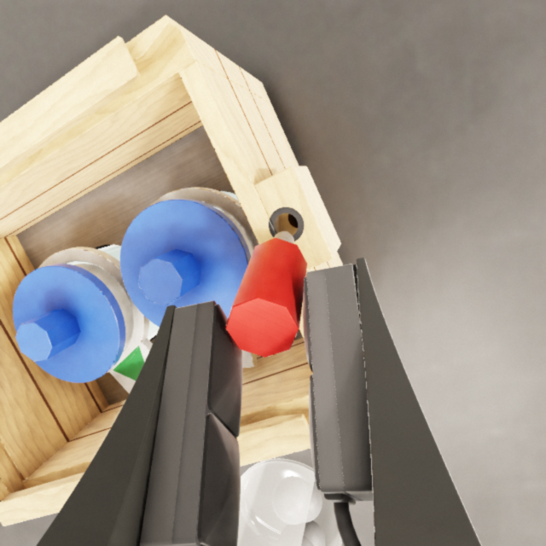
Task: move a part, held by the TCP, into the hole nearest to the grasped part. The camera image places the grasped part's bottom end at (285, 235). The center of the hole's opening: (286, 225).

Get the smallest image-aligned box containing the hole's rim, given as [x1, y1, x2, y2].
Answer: [274, 213, 297, 237]
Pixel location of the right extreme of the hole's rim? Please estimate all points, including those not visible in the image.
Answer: (298, 225)
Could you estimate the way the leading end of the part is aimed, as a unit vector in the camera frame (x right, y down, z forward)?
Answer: [0.13, -0.49, 0.86]
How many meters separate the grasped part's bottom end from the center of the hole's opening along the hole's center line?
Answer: Hard to tell from nearly end-on: roughly 0.001 to 0.014 m. A look from the side would help.
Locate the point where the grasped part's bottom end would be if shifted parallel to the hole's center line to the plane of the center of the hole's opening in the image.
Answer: (287, 233)
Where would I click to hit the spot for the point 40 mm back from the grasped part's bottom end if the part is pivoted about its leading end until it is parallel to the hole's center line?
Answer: (243, 266)
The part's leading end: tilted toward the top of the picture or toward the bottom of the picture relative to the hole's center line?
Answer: Up
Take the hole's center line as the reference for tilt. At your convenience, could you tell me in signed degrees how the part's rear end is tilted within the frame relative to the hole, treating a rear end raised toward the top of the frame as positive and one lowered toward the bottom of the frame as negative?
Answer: -14.8°
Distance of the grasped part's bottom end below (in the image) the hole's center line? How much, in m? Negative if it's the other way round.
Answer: 0.003
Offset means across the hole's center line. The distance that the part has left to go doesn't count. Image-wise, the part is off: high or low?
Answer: Low
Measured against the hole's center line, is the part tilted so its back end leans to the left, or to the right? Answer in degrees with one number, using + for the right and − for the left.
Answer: 6.2
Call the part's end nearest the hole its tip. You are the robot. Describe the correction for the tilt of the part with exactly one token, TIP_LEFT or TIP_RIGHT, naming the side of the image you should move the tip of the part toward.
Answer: TIP_RIGHT
